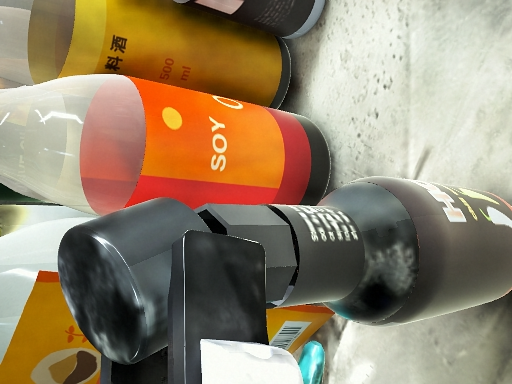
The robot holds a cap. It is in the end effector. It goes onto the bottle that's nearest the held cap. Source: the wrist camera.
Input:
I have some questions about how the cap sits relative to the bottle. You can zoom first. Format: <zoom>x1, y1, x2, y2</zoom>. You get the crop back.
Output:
<zoom>40, 174, 250, 384</zoom>
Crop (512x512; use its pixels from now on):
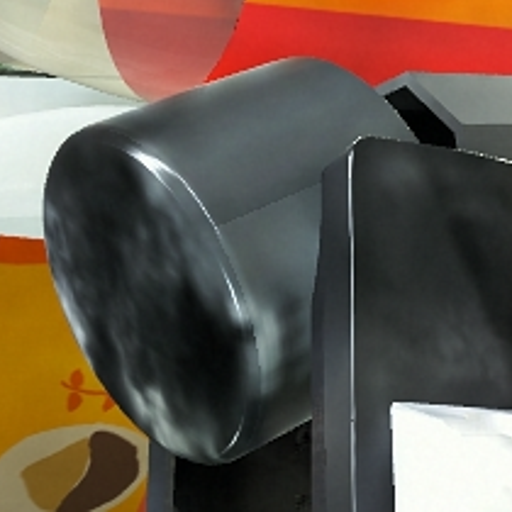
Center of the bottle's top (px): x=394, y=205
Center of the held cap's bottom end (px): x=342, y=209
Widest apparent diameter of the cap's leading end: 326 px
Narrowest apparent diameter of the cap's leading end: 189 px
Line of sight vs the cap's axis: 55.3°
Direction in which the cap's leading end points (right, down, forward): [0.66, -0.26, 0.71]
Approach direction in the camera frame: [0.75, 0.05, 0.66]
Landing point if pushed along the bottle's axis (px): x=392, y=207
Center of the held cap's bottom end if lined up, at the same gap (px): x=344, y=207
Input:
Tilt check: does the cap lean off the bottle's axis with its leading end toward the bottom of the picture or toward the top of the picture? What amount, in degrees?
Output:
18.3° up
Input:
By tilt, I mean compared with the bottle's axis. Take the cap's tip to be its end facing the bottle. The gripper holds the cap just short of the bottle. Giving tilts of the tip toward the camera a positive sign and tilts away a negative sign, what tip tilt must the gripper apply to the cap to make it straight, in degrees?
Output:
+3.6°
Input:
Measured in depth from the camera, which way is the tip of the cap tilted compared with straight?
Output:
Away from the camera
